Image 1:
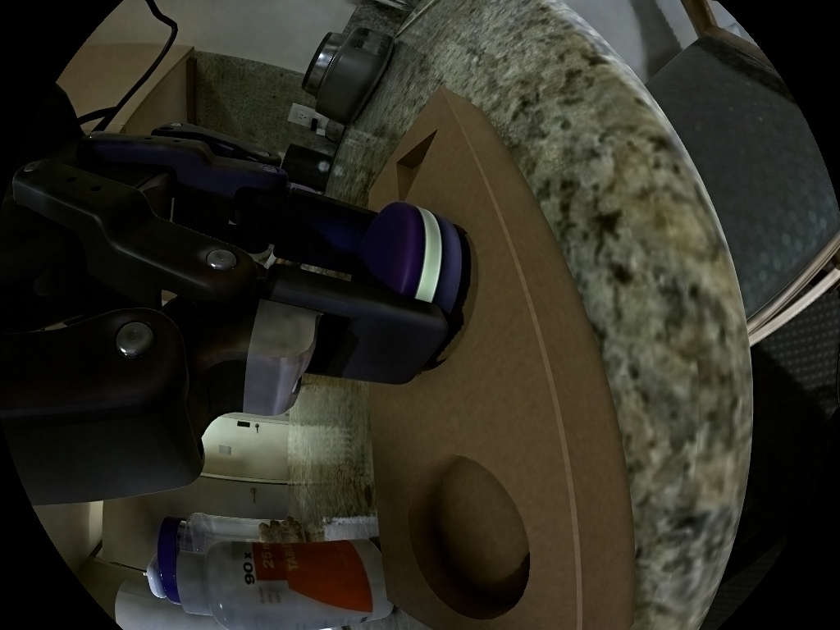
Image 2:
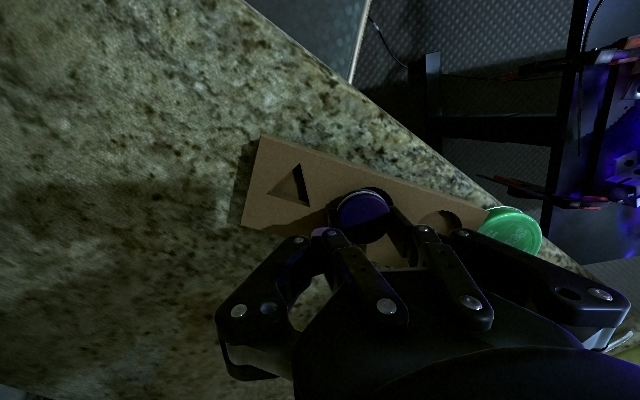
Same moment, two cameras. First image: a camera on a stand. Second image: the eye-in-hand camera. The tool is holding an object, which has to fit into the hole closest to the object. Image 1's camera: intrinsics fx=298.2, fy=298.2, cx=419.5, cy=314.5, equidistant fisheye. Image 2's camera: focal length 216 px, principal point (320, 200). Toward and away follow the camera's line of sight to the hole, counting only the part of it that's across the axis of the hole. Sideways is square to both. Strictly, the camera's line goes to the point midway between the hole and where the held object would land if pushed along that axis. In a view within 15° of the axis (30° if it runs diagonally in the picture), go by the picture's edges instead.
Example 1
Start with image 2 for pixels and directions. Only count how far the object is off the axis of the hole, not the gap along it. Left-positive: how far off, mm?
5.6 mm
